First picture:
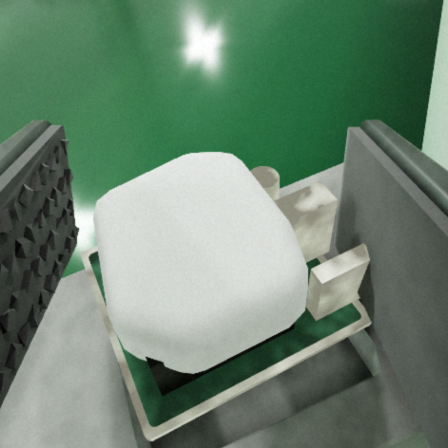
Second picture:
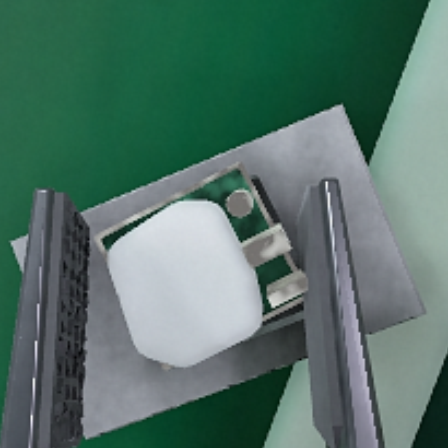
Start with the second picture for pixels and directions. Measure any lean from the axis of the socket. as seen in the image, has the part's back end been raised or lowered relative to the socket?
it's been lowered.
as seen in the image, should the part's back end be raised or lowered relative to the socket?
it should be raised.
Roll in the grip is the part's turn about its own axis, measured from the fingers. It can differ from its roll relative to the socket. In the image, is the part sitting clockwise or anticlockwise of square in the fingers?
anticlockwise
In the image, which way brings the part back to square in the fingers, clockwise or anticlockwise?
clockwise
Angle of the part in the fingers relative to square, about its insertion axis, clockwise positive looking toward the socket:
-25°
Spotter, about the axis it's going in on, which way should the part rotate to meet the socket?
Clockwise
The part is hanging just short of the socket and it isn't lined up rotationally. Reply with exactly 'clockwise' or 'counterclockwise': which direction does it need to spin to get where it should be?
clockwise
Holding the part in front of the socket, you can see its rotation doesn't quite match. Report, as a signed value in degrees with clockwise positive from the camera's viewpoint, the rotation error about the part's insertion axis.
-5 degrees
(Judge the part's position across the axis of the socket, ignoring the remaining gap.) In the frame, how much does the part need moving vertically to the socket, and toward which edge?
3 mm, toward the bottom edge
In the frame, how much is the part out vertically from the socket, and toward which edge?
3 mm, toward the top edge
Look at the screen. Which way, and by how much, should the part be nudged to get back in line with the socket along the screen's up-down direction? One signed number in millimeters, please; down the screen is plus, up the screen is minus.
+3 mm
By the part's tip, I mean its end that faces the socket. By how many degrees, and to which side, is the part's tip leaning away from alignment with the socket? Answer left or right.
6 degrees, left
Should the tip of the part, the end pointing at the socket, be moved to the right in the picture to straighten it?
Yes
